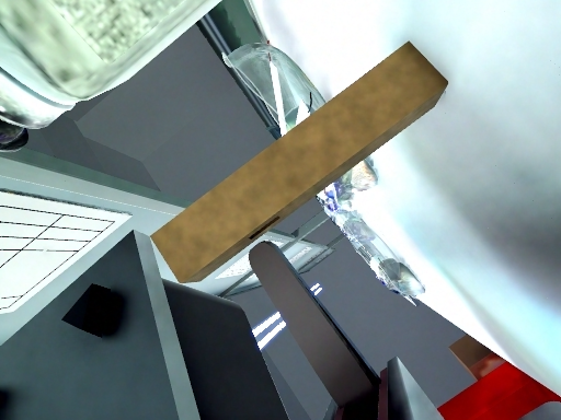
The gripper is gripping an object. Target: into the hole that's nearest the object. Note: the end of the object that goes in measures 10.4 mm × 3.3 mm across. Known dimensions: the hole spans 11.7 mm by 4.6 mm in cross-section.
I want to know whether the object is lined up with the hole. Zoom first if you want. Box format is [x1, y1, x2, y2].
[190, 160, 360, 330]
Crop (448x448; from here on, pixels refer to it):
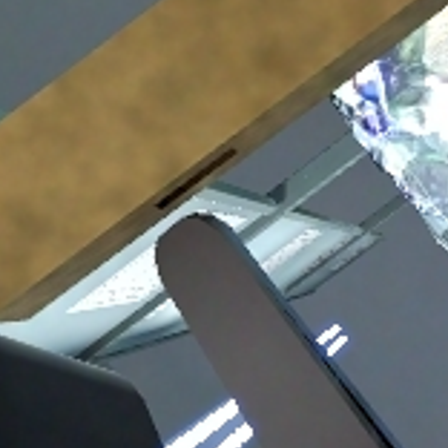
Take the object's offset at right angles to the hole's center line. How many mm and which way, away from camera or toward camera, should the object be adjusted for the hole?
2.9 mm away from the camera.
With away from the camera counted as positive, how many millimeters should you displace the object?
2.9 mm
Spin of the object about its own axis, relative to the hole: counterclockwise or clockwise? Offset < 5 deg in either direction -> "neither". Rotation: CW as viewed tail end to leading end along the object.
counterclockwise
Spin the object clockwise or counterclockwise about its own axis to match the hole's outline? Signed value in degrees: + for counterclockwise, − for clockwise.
-20
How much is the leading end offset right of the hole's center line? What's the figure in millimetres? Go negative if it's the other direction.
-5.0
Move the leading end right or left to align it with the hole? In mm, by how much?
right, 5.0 mm
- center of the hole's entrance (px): (196, 179)
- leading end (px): (176, 225)
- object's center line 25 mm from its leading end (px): (306, 411)
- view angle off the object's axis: 79 deg
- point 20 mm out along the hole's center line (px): (296, 318)
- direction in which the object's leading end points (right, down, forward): [-0.58, -0.78, 0.23]
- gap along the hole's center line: 3.7 mm
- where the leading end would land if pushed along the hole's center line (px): (158, 199)
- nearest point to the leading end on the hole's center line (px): (213, 203)
